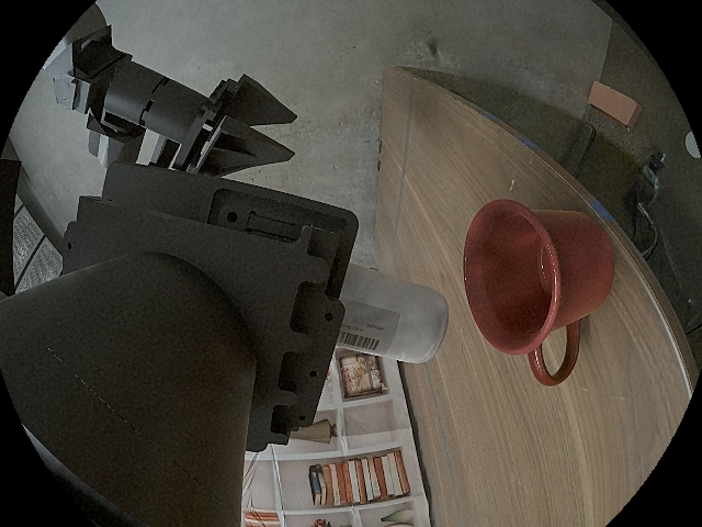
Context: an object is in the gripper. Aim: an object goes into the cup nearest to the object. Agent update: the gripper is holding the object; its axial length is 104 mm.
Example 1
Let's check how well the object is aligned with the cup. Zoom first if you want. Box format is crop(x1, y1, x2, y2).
crop(320, 157, 690, 527)
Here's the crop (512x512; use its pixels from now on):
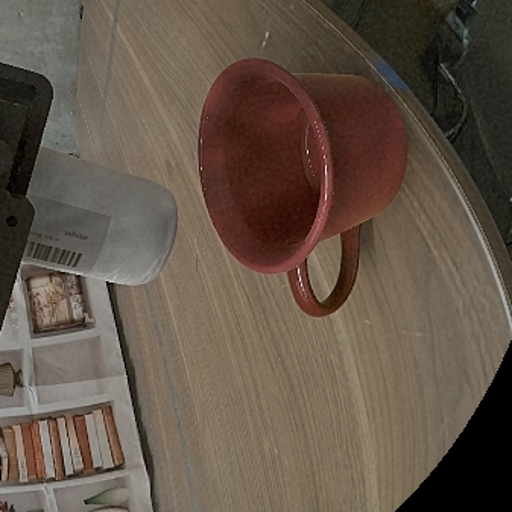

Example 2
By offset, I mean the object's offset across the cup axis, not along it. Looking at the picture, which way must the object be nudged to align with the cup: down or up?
Up

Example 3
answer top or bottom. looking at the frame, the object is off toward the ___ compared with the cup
bottom

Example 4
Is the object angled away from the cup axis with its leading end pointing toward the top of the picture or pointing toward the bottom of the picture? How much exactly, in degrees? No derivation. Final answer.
22.7° down

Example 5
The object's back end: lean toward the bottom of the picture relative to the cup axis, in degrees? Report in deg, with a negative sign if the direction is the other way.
-22.7

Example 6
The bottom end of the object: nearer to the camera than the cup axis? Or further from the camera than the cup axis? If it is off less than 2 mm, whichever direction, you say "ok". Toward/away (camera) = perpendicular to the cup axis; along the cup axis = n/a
Further

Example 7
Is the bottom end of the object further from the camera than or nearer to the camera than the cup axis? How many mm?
28.1 mm further

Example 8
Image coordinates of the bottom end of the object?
(159, 237)

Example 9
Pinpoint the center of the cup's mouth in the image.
(247, 168)

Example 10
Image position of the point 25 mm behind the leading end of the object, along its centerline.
(109, 225)

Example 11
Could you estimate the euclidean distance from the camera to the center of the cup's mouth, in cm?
16.0 cm

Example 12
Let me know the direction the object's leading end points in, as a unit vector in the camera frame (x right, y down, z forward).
[0.96, 0.28, 0.00]

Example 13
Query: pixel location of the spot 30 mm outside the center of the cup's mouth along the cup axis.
(190, 178)

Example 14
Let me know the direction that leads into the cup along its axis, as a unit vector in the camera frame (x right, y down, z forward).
[0.99, -0.11, 0.07]

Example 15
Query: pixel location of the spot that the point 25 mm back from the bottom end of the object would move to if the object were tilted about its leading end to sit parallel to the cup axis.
(108, 246)

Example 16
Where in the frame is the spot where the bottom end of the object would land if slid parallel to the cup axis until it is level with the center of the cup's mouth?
(224, 223)
